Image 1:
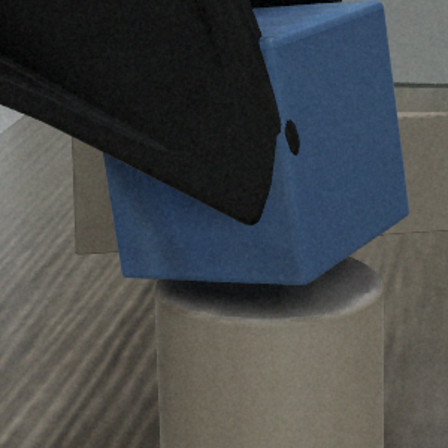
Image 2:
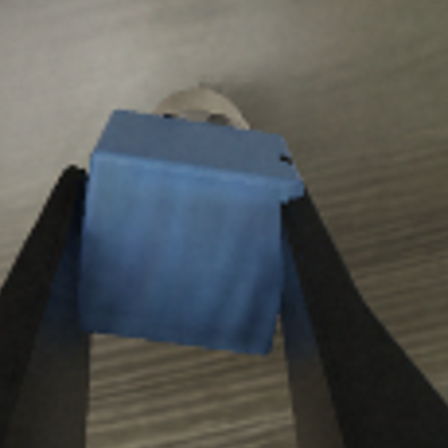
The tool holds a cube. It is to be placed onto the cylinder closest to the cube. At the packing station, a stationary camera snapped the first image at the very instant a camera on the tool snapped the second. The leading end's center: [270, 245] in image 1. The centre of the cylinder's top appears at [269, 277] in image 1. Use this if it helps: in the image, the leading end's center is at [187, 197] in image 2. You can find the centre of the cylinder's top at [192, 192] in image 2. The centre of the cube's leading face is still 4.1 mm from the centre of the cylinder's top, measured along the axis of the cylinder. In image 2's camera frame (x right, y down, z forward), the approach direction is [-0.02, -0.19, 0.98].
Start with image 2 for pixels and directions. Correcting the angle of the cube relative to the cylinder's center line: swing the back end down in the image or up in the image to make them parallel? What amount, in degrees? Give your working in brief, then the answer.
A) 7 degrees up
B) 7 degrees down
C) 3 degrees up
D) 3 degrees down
Leading end at [187, 197]
20 mm back along its center line: [186, 236]
If it were straight, that would be at [185, 219]
The difference has a component of 16.9 px down in the image
At about 6.51 px/mm, that's 16.9 / 6.51 = 2.6 mm
Its back end leans asin(2.6 / 20) = 7° that way, so its leading end points up in the image
Final answer: A

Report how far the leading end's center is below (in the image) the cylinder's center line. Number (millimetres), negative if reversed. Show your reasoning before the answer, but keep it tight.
Leading end at [187, 197], cylinder at [192, 192]
Gap along the axis ≈ 4.1 mm
Pushed straight on, it lands at [188, 193]
Its miss has a component of 0.7 px down in the image
Scale that way ≈ 5.52 px/mm
Offset = 0.7 / 5.52 = 0.1 mm
Final answer: 0.1
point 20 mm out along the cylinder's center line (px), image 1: [267, 128]
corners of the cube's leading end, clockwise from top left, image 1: [118, 278], [240, 212], [412, 214], [306, 287]
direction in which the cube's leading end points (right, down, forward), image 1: [0.13, 0.98, 0.15]
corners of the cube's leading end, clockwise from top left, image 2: [112, 107], [285, 134], [257, 280], [94, 257]
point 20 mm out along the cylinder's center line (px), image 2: [190, 213]
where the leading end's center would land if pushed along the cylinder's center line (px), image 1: [270, 276]

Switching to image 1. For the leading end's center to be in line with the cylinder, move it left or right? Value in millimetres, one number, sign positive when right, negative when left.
-0.1

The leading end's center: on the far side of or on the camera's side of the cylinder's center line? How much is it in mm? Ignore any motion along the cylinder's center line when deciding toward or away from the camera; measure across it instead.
0.7 mm to the far side
